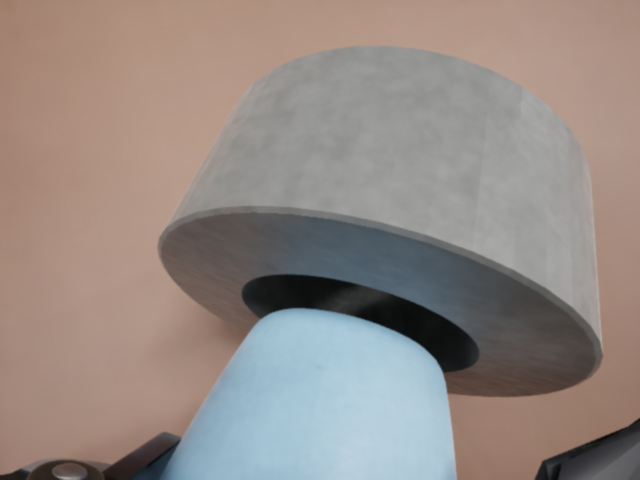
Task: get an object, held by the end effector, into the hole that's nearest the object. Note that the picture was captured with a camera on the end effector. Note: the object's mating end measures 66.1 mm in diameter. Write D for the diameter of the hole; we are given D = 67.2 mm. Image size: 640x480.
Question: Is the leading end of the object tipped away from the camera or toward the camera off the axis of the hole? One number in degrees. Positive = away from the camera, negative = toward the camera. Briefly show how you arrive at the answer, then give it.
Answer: If it were straight, the object would be seen about 75° from end-on
It's seen about 74° from end-on
Its rear end leans 75 - 74 = 1° toward the camera, so its leading end points away from the camera
Answer: 1
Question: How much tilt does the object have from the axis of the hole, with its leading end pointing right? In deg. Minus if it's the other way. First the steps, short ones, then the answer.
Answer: Leading end at (349, 340)
30 mm back along its center line: (321, 452)
If it were straight, that would be at (320, 452)
The difference has a component of 0.6 px right
At about 3.94 px/mm, that's 0.6 / 3.94 = 0.2 mm
Its rear end leans asin(0.2 / 30) = 0° that way
Answer: 0
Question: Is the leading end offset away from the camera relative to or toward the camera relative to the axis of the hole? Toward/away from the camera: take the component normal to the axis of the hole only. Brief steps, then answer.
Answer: Leading end at (349, 340), hole at (352, 331)
Gap along the axis ≈ 1.5 mm
Pushed straight in, it lands at (350, 335)
Its miss has a component of 4.4 px away from the camera
Scale that way ≈ 1.0 px/mm
Offset = 4.4 / 1.0 = 4.4 mm
Answer: Away
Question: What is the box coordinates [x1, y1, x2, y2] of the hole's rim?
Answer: [241, 274, 479, 372]
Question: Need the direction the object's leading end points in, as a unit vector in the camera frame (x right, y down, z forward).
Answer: [0.28, -0.83, 0.48]
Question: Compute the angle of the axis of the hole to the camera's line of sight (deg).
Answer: 73
